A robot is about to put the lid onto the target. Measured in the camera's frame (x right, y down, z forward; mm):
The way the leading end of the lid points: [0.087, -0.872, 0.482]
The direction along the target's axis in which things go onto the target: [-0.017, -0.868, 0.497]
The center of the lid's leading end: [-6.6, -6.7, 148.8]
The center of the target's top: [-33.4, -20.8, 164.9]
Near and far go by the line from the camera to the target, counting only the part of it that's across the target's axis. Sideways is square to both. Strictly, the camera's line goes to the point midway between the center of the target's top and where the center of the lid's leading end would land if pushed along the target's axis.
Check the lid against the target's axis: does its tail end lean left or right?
Left
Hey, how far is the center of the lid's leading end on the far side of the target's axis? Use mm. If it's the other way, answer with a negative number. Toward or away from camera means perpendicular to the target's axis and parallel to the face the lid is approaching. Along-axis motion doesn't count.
-10.7
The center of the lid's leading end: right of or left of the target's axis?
Right
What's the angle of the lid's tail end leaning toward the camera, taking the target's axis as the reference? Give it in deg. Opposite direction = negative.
-2
